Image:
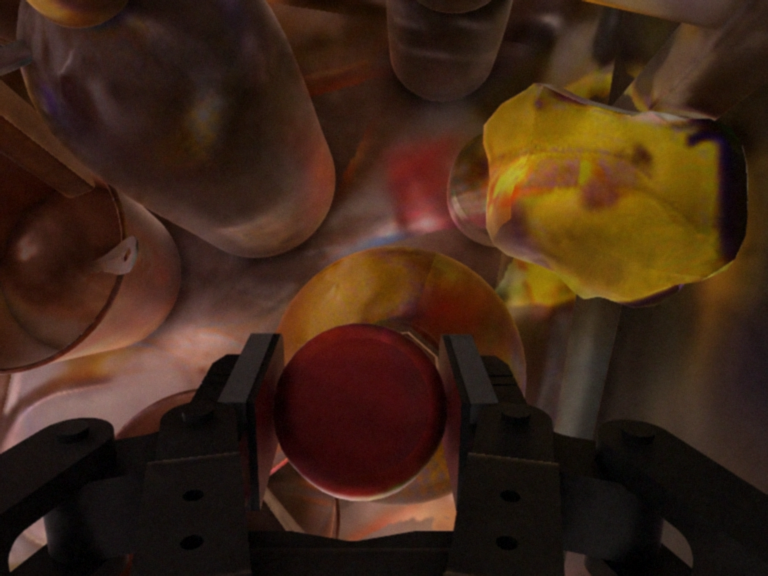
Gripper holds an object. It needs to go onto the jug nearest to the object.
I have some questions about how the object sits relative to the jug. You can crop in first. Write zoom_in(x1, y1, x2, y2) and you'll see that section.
zoom_in(180, 266, 490, 576)
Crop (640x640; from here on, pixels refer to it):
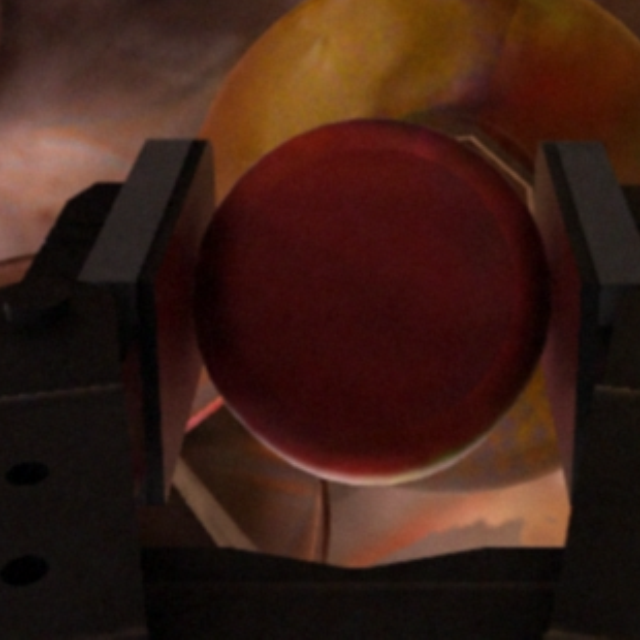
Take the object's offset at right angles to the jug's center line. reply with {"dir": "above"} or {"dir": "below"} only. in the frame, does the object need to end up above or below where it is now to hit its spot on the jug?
{"dir": "above"}
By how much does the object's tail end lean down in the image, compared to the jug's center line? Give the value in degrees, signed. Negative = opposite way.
-14
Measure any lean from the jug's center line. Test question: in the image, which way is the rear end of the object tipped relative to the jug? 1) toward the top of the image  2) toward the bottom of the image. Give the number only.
1
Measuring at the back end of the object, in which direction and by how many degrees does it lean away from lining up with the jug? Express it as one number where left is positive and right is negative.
-4°
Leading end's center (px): (374,319)
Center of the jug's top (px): (439,235)
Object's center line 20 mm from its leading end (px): (374,289)
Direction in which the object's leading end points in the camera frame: [-0.03, 0.33, 0.94]
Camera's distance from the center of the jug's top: 18.7 cm
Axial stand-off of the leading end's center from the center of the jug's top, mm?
Hard to tell when looking along the axis: roughly 20 to 40 mm. A side view would help.
